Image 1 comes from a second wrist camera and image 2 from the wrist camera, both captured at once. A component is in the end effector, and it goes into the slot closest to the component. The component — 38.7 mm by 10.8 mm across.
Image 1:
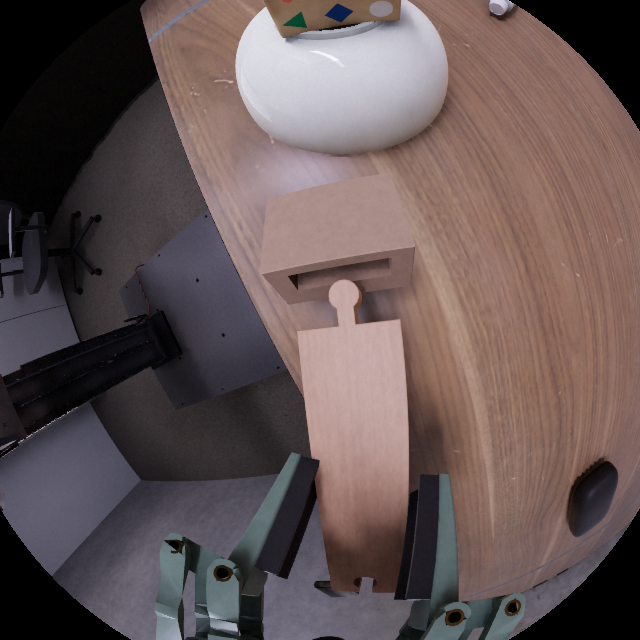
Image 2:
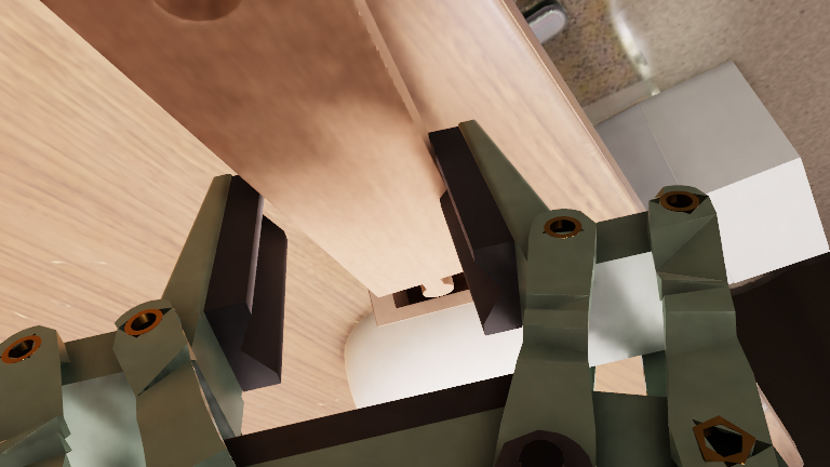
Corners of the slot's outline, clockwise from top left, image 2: [387, 275], [490, 247], [500, 281], [395, 308]
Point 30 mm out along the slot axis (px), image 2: [426, 278]
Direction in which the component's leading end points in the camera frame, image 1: [-0.10, -0.99, 0.07]
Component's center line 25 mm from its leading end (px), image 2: [421, 259]
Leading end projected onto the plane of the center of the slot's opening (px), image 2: [441, 282]

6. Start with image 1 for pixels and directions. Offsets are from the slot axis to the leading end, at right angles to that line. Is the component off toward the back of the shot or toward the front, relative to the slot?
Toward the front

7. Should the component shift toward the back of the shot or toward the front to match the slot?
Toward the back
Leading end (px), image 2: [438, 282]
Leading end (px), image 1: [344, 282]

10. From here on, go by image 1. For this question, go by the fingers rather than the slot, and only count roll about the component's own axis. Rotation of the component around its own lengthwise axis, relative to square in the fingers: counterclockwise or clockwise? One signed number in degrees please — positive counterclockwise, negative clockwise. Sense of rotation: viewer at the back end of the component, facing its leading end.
0

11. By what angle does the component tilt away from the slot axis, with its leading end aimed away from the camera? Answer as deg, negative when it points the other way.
-18

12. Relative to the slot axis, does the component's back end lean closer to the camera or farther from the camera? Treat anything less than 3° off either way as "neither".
Farther

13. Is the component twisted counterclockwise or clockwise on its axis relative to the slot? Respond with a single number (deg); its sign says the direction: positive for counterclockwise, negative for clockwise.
2

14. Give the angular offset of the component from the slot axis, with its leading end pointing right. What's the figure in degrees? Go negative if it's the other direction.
-1

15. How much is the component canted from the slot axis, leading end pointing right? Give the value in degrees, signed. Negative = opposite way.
-1
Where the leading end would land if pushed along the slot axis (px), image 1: [343, 272]
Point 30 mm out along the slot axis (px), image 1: [348, 347]
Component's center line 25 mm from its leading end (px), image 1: [351, 346]
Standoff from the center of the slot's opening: 4.3 mm
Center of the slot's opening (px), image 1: [341, 274]
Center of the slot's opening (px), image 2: [442, 278]

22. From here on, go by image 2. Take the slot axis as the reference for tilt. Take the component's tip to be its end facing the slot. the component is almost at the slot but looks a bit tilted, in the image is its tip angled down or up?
its tip is angled down.

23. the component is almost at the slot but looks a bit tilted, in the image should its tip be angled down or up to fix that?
its tip should be angled up.
